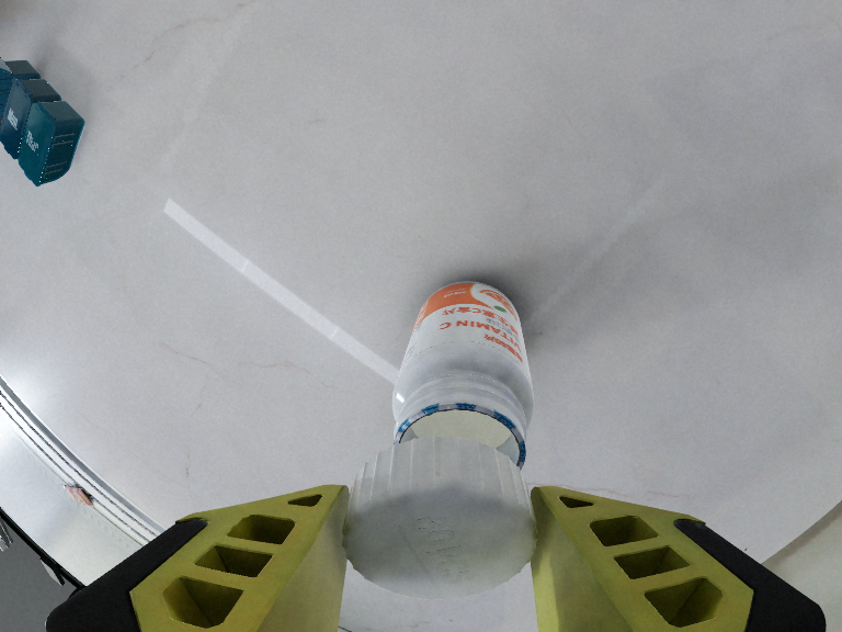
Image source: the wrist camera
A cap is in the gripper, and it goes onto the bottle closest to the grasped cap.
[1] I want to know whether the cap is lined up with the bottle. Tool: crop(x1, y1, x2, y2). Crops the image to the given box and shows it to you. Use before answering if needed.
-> crop(250, 320, 540, 610)
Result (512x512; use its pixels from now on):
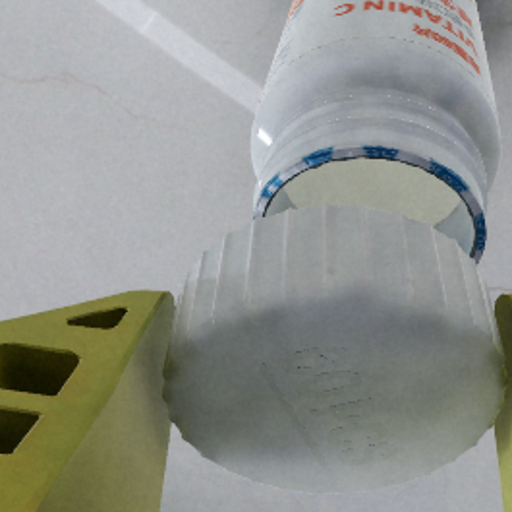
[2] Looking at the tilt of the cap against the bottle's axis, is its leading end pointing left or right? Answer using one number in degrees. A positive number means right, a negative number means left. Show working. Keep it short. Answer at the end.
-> Leading end at (333, 324)
10 mm back along its center line: (334, 381)
If it were straight, that would be at (325, 384)
The difference has a component of 8.7 px right
At about 8.06 px/mm, that's 8.7 / 8.06 = 1.1 mm
Its back end leans asin(1.1 / 10) = 6° that way, so its leading end points left
Answer: -6
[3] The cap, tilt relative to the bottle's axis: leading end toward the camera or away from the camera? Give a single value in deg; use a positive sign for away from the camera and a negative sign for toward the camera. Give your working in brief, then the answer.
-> If it were straight, the cap would be seen about 51° from end-on
It's seen about 46° from end-on
Its back end leans 51 - 46 = 5° toward the camera, so its leading end points away from the camera
Answer: 5
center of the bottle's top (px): (368, 242)
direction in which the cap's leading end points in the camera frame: [0.02, -0.35, 0.94]
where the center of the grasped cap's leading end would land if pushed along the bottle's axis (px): (344, 243)
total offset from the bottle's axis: 3.7 mm
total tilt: 8°
